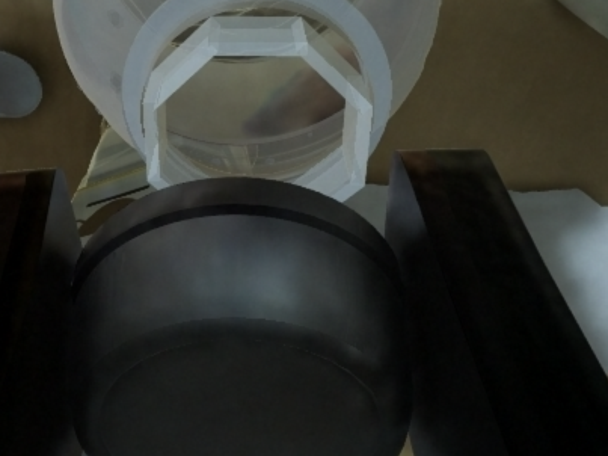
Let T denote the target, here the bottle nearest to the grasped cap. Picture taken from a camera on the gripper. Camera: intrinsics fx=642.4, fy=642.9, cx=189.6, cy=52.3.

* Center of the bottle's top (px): (256, 146)
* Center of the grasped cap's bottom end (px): (235, 306)
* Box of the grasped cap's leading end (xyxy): [72, 176, 403, 408]
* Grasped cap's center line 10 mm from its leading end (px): (237, 416)
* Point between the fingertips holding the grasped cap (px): (228, 238)
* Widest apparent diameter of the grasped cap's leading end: 332 px
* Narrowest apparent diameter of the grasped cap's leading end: 232 px
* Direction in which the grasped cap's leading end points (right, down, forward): [0.05, -0.48, 0.87]
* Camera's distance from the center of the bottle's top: 6.7 cm
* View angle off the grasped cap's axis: 50.5°
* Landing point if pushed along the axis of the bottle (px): (235, 213)
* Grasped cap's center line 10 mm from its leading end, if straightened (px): (236, 408)
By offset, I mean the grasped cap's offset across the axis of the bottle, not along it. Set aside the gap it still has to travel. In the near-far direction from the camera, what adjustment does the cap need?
Move it nearer the camera.
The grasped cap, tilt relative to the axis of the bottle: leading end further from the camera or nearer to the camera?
Nearer
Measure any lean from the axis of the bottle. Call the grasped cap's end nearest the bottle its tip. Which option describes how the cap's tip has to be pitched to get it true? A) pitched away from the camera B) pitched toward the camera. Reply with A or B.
A
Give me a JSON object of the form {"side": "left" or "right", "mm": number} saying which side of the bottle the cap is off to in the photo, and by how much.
{"side": "left", "mm": 2.4}
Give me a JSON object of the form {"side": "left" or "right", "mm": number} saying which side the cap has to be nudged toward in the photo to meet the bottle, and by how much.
{"side": "right", "mm": 2.4}
